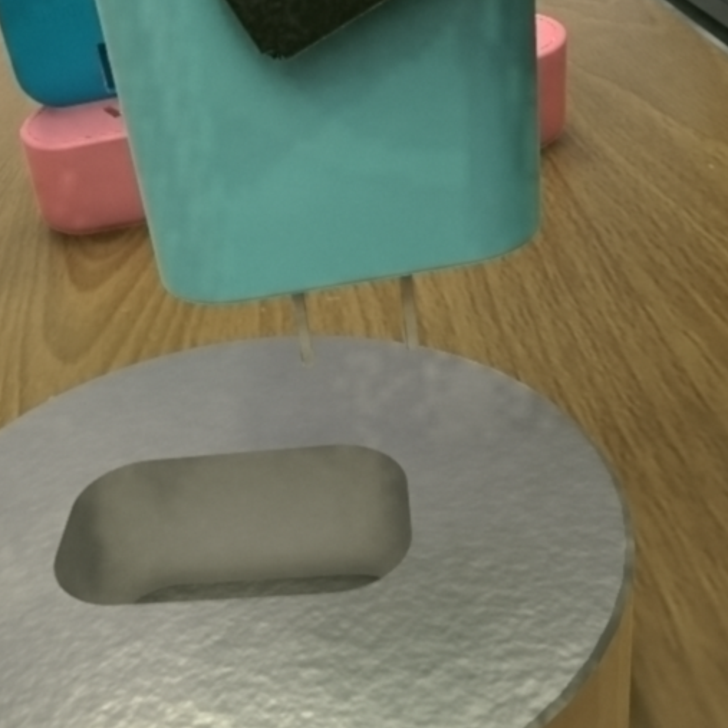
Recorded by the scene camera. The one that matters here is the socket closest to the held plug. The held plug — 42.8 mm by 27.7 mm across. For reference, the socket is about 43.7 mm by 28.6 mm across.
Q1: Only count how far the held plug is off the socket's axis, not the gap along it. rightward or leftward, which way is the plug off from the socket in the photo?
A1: rightward
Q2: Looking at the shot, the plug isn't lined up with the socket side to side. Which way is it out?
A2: Right
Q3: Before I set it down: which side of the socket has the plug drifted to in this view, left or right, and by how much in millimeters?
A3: Right, 18.9 millimeters
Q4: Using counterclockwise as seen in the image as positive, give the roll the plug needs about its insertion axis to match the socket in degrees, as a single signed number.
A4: -6
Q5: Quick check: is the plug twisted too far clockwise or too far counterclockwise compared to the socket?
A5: counterclockwise
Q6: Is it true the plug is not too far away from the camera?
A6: No
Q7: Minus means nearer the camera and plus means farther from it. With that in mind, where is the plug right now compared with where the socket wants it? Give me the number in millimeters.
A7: +11.0 mm
